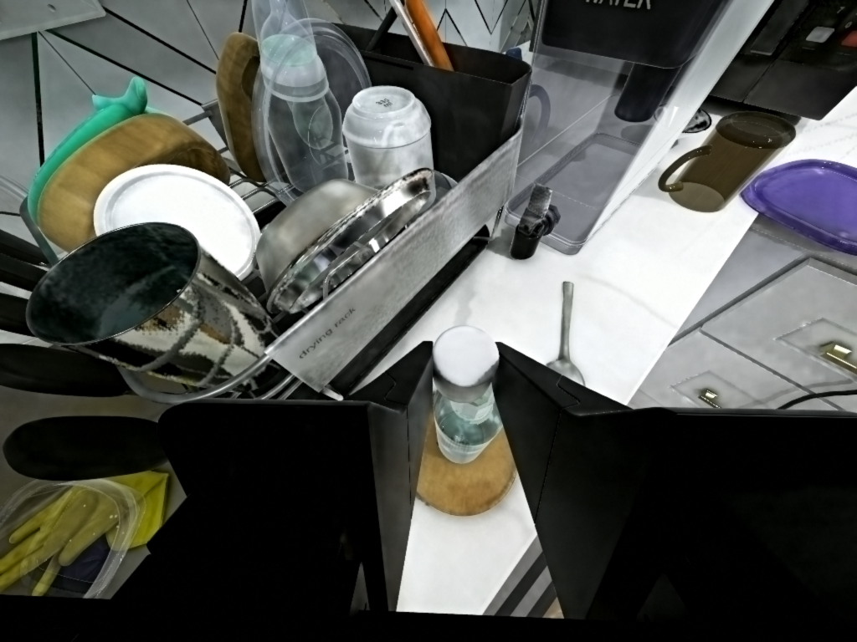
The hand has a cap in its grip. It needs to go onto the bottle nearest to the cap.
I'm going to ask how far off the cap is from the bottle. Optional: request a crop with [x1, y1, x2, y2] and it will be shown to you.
[390, 320, 510, 440]
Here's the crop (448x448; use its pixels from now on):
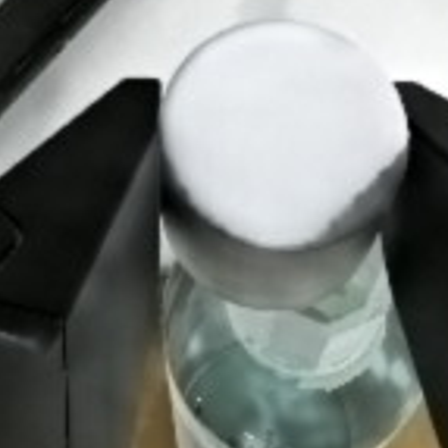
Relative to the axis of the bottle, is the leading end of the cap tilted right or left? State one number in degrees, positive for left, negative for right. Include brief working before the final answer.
Leading end at (267, 203)
20 mm back along its center line: (282, 129)
If it were straight, that would be at (279, 125)
The difference has a component of 3.5 px right
At about 11.24 px/mm, that's 3.5 / 11.24 = 0.3 mm
Its back end leans asin(0.3 / 20) = 1° that way, so its leading end points left
Answer: +1
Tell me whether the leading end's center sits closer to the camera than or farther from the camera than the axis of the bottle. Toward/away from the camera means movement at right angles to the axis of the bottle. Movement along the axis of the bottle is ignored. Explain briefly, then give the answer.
Leading end at (267, 203), bottle at (320, 253)
Gap along the axis ≈ 4.2 mm
Pushed straight on, it lands at (265, 216)
Its miss has a component of 21.8 px farther from the camera
Scale that way ≈ 8.81 px/mm
Offset = 21.8 / 8.81 = 2.5 mm
Answer: farther
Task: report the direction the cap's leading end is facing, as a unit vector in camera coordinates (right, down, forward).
[0.04, 0.50, 0.86]
